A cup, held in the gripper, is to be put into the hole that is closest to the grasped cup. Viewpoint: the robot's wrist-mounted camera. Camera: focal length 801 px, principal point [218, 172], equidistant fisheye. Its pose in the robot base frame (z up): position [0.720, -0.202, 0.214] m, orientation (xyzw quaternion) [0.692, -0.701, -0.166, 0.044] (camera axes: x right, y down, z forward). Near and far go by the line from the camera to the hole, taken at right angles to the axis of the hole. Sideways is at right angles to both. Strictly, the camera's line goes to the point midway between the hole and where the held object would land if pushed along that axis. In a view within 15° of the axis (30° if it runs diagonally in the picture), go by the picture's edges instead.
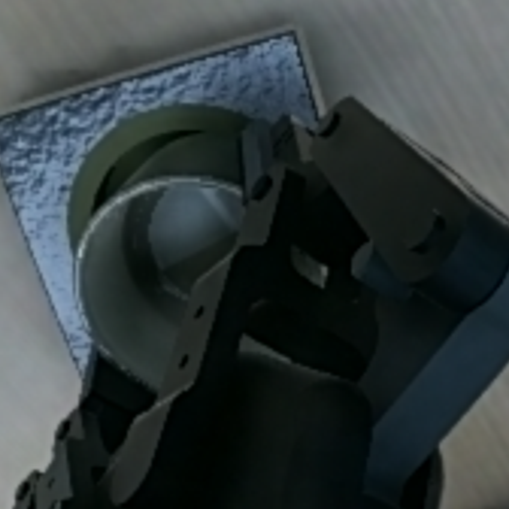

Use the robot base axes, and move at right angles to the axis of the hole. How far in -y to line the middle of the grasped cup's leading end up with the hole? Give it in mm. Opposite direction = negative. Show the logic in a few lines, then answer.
Move right ≈ -6.7 mm, along [-0.45, -0.90, 0.00]
Move away from the camera ≈ 5.8 mm, along [-0.90, 0.45, 0.00]
y: -6.7 × -0.9 + 5.8 × 0.45 = 8.6 mm
Answer: -8.6
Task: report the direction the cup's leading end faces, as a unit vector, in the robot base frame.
[0.01, -0.02, -1.00]
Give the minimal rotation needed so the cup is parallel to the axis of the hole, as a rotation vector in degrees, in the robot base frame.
[1, 1, 0]
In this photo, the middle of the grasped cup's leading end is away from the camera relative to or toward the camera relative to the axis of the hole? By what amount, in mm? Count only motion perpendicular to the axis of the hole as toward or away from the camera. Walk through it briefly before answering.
Leading end at [225, 232], hole at [195, 236]
Gap along the axis ≈ 2.0 mm
Pushed straight in, it lands at [226, 229]
Its miss has a component of 20.0 px toward the camera
Scale that way ≈ 3.46 px/mm
Offset = 20.0 / 3.46 = 5.8 mm
Answer: 5.8 mm toward
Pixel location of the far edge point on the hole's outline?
[154, 320]
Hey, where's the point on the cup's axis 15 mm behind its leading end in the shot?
[214, 255]
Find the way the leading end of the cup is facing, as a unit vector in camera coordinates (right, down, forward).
[0.18, -0.30, 0.93]
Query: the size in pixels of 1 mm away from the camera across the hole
3.4
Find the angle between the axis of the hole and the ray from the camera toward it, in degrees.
25
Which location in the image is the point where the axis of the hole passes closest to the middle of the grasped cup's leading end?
[193, 239]
